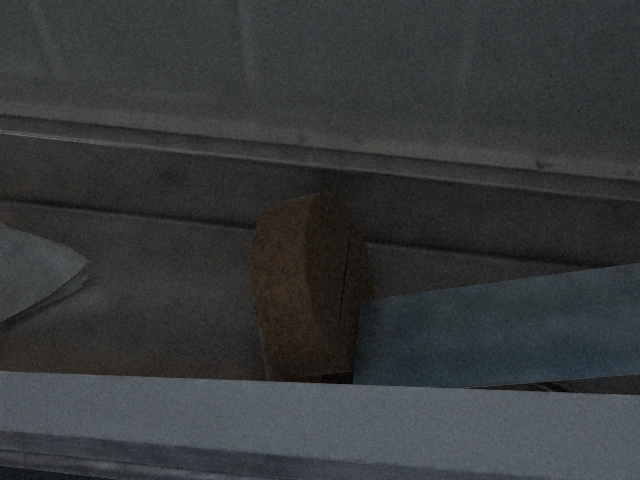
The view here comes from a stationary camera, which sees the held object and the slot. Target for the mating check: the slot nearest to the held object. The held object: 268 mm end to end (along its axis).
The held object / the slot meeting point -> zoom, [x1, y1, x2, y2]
[240, 90, 630, 480]
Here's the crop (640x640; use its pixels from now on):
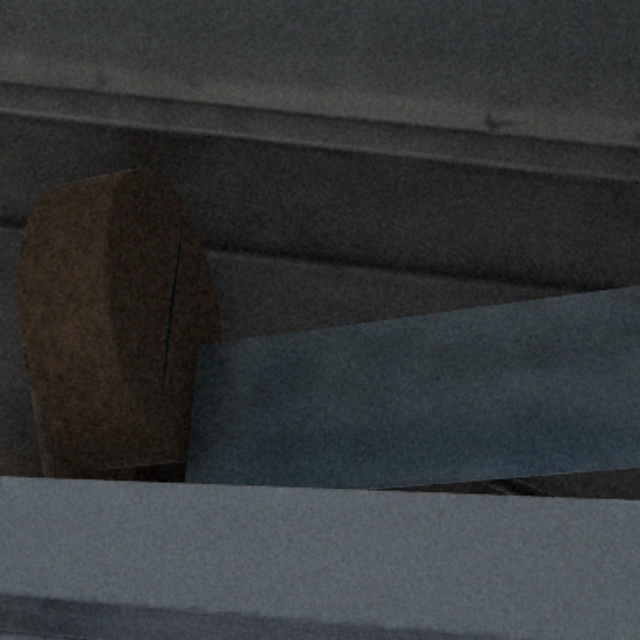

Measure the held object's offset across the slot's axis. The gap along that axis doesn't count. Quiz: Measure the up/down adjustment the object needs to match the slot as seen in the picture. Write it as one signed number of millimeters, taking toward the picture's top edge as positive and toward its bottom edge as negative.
+30.2 mm

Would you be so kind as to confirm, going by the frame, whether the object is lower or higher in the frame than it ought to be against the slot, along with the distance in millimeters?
Lower, 30.2 mm

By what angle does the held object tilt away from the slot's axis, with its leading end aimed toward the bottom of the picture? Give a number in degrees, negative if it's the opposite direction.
-1

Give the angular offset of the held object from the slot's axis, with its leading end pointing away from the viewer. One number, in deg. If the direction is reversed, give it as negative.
-1

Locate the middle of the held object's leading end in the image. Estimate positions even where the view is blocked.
(191, 420)

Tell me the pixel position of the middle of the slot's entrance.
(171, 311)

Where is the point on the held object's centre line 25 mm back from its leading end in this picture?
(279, 411)

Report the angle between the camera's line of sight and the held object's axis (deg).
70

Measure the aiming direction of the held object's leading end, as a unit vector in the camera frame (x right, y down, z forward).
[-0.91, 0.16, 0.37]

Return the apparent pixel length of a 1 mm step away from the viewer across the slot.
1.3

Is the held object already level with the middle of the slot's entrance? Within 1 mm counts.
Yes

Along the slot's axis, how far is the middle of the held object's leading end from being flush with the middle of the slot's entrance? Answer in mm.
0.4 mm

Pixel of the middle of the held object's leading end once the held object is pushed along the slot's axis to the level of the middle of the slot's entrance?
(190, 421)
